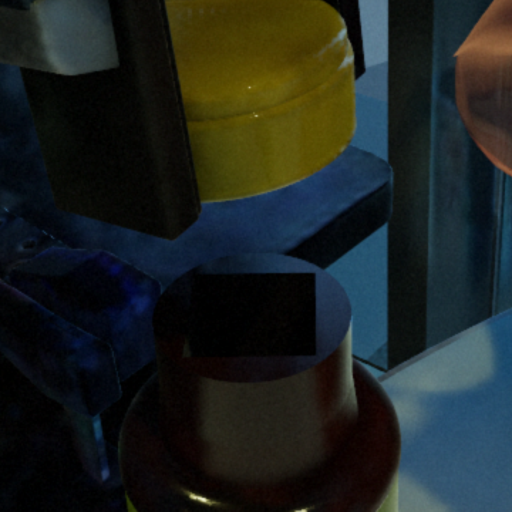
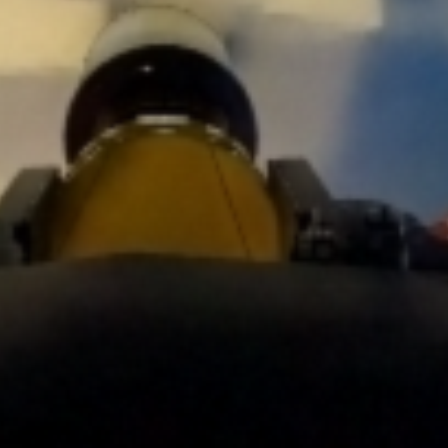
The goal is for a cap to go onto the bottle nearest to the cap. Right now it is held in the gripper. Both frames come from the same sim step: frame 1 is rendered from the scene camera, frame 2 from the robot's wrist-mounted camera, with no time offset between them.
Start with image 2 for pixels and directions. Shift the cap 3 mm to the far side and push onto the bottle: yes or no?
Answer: No. Swing the cap's back end 5° to the far side, pivoting on its leading end. Then make that move, and slide it straight on.
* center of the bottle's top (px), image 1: (252, 313)
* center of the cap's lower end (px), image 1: (223, 132)
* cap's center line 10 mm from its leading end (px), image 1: (214, 72)
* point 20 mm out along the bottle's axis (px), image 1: (246, 212)
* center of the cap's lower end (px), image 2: (163, 222)
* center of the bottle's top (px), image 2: (163, 176)
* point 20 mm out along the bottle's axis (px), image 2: (165, 208)
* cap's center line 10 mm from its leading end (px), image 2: (164, 239)
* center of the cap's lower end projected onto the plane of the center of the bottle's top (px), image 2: (160, 164)
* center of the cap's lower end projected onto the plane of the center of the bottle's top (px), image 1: (236, 309)
